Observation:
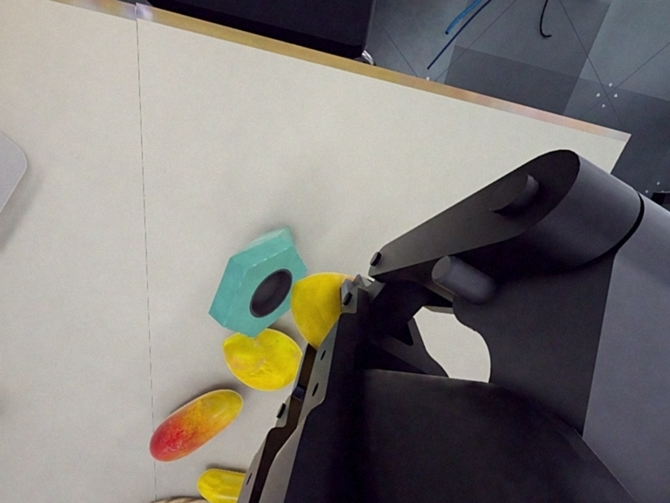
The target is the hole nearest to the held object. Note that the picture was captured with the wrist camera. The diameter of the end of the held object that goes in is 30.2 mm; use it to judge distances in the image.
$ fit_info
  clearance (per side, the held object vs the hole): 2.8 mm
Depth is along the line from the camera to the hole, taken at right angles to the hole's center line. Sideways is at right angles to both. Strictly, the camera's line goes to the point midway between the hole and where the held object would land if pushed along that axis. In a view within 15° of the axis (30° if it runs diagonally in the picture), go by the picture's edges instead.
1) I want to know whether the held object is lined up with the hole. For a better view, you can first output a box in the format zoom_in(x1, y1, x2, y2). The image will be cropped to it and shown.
zoom_in(210, 180, 370, 340)
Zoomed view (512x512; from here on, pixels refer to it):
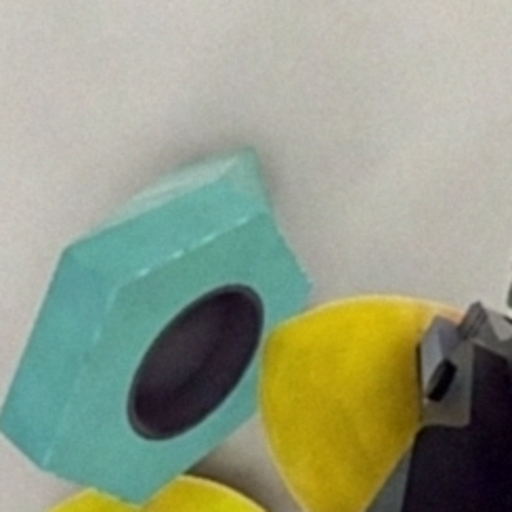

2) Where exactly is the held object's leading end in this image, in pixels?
(269, 335)

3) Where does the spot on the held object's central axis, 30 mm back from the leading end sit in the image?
(386, 414)

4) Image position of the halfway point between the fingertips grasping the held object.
(420, 468)

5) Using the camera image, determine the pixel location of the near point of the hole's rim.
(160, 338)

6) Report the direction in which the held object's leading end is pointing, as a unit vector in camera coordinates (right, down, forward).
[-0.82, -0.46, 0.33]

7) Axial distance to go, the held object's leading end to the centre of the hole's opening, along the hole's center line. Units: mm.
14.7 mm

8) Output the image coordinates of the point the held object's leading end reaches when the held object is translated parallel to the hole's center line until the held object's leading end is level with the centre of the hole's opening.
(220, 303)

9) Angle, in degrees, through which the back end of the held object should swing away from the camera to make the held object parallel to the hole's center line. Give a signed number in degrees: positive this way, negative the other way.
-6

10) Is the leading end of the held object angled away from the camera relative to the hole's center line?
no

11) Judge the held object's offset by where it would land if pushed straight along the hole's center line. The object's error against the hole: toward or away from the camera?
Toward

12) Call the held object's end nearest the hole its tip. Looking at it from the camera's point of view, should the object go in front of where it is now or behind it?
behind

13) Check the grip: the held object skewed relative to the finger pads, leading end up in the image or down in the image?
down
